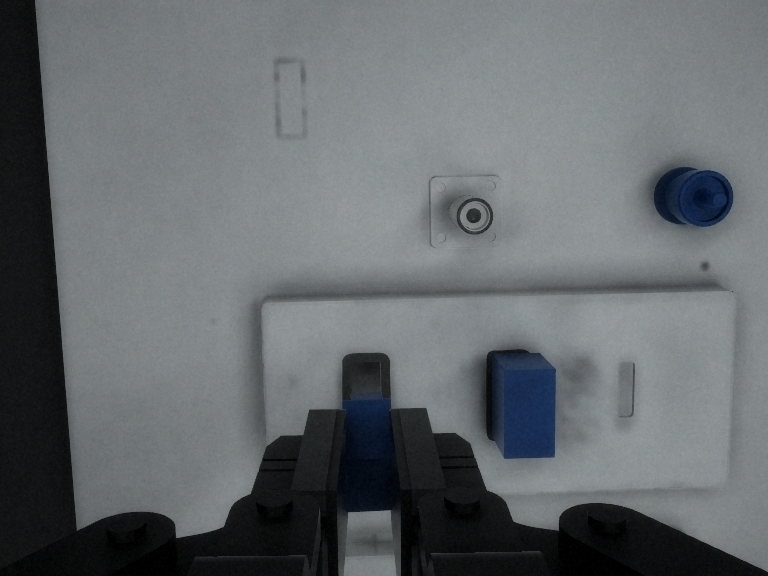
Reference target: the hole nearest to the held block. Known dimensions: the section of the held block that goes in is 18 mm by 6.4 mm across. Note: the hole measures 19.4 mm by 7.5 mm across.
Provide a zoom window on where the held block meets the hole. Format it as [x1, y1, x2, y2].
[240, 300, 470, 530]
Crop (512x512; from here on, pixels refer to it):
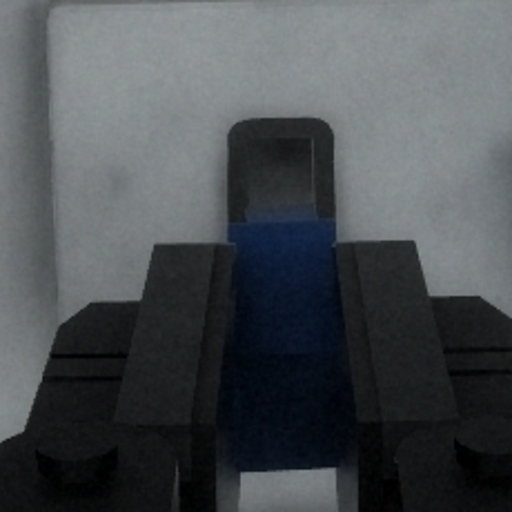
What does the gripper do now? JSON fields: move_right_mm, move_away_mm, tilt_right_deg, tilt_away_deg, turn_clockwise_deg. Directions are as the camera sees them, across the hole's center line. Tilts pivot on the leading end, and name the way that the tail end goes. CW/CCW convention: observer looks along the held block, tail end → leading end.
{"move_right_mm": 0.2, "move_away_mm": 2.5, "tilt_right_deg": 1, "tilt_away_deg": -1, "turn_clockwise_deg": 2}
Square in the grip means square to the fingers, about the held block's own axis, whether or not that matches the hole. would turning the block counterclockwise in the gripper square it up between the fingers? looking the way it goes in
no
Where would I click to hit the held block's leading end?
[285, 297]
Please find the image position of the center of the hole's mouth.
[282, 223]
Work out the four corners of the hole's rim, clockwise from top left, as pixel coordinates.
[246, 138], [314, 136], [317, 306], [250, 308]
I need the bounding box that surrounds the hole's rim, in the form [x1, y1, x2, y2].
[246, 136, 317, 308]
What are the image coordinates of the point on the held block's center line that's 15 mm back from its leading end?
[286, 357]
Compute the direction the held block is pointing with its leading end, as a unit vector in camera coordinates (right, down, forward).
[-0.02, -0.17, 0.99]
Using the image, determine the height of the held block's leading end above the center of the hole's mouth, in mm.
33
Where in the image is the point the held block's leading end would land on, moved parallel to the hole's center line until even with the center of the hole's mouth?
[278, 201]
